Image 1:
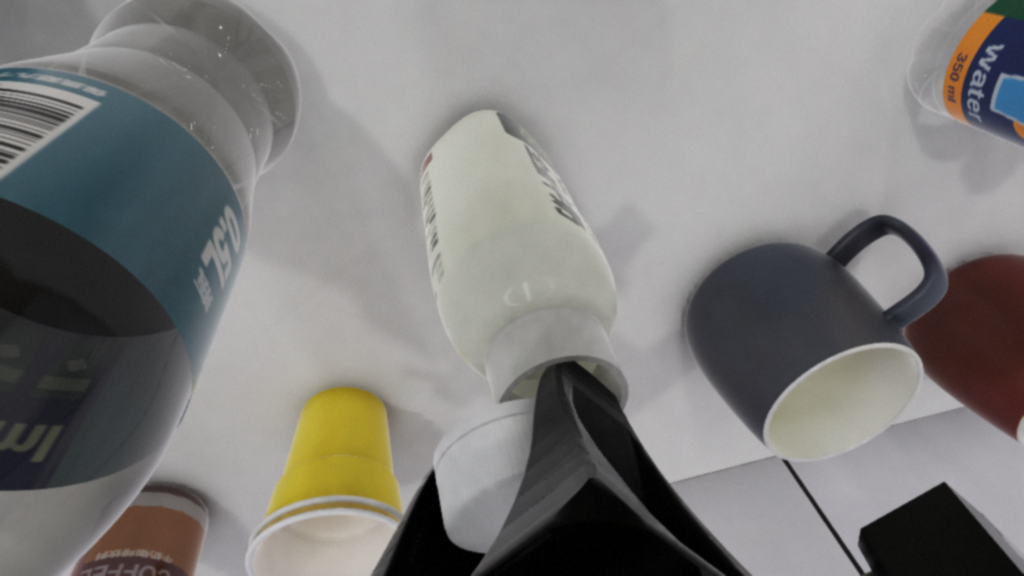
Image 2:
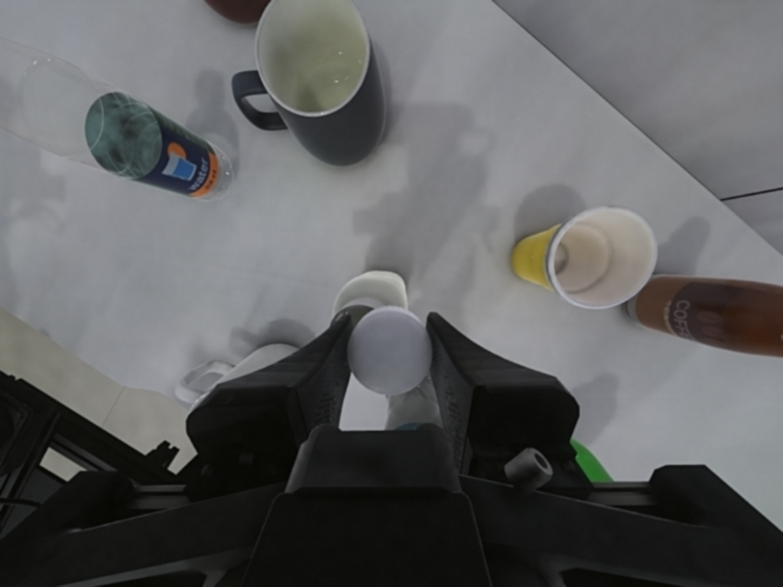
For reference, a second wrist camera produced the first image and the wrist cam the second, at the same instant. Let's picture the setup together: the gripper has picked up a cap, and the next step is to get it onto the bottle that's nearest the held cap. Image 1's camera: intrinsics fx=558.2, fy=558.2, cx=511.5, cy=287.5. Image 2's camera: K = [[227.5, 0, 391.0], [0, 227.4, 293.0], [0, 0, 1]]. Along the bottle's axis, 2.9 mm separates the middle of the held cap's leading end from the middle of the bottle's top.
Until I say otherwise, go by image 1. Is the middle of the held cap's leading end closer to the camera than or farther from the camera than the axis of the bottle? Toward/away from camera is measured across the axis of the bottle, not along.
farther
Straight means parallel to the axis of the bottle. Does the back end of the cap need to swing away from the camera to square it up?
No
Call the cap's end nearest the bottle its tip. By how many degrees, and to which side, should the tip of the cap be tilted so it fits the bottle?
2.0° to the right
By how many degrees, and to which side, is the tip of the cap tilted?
2.0° to the left
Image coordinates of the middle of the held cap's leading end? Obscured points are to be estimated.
(511, 448)
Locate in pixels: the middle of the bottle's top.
(563, 406)
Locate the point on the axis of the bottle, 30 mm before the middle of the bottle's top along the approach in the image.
(600, 515)
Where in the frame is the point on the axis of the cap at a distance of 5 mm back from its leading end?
(516, 466)
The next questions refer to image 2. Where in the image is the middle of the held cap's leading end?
(390, 343)
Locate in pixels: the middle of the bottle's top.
(359, 335)
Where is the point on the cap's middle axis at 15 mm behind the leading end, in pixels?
(389, 352)
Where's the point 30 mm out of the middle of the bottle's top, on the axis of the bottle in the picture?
(346, 360)
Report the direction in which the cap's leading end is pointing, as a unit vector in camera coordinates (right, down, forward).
[0.01, -0.05, 1.00]
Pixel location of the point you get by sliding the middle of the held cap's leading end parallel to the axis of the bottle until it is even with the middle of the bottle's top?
(390, 341)
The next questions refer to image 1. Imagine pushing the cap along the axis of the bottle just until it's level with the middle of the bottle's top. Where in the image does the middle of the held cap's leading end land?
(509, 439)
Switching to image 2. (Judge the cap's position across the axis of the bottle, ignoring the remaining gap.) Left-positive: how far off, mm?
-17 mm
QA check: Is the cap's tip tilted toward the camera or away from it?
The tip is tilted 6.3° away from the camera.
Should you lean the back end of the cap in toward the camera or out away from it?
away
